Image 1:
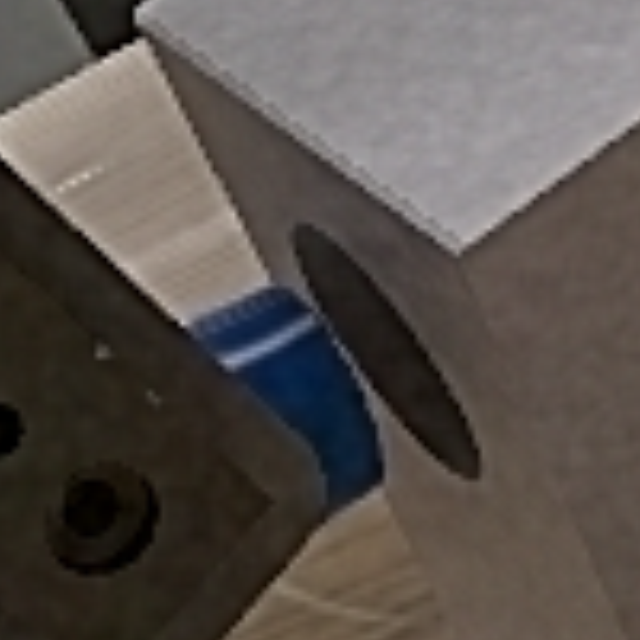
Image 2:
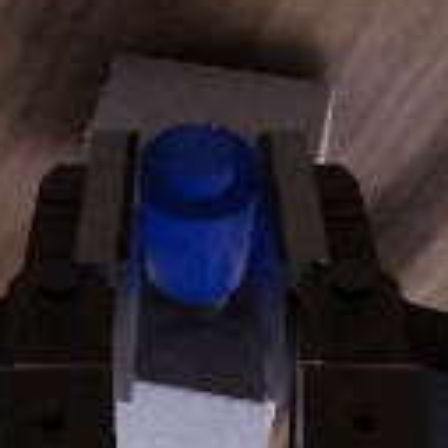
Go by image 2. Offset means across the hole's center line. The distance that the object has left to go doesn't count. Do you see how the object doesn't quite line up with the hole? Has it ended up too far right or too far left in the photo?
It's ended up too far right.

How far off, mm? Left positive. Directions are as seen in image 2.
-5.0 mm

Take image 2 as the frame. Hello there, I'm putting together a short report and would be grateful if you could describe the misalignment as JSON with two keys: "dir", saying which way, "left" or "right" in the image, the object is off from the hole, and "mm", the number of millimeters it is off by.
{"dir": "right", "mm": 5.0}

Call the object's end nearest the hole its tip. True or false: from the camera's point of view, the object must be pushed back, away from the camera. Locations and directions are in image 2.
False

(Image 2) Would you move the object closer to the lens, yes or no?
Yes

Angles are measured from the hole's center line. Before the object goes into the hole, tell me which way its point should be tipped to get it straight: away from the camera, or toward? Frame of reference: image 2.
Toward
